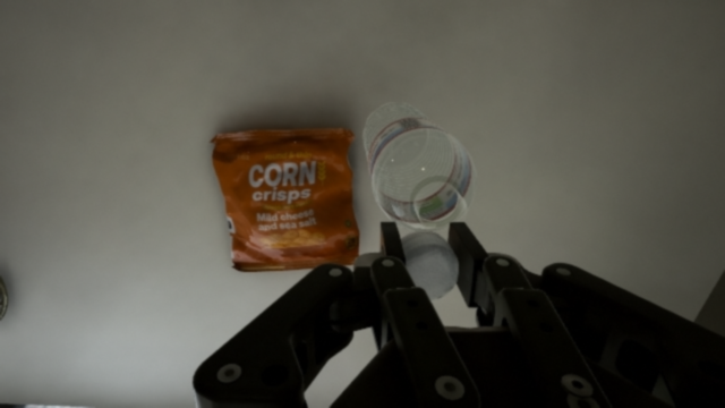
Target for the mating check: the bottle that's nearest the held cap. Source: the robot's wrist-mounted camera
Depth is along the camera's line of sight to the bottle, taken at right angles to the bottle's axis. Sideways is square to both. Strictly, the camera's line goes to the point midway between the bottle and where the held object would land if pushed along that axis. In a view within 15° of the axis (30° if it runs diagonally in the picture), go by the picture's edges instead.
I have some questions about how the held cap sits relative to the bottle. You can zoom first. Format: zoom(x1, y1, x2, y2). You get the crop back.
zoom(320, 150, 510, 340)
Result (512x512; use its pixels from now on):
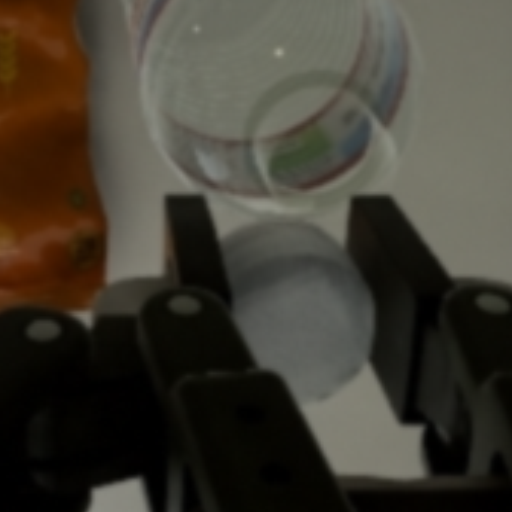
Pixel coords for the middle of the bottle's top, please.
[315, 143]
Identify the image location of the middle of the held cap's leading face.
[274, 294]
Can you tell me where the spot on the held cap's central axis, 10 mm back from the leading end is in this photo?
[286, 321]
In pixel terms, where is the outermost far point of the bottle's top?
[343, 202]
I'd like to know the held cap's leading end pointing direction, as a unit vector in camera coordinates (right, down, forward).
[-0.05, -0.29, 0.95]
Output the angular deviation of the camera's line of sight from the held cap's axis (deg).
28°
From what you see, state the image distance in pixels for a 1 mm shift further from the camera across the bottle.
4.5
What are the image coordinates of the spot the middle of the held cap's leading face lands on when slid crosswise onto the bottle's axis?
[365, 221]
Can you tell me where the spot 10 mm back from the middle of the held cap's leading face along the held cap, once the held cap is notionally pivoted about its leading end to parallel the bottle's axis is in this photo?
[286, 326]
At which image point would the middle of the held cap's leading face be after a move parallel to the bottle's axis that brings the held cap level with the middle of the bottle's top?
[241, 205]
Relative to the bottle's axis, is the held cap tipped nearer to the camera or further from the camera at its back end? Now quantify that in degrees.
Nearer, 5°
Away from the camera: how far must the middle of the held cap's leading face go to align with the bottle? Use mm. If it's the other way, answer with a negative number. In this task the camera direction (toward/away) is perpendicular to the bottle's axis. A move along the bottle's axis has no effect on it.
-5.6
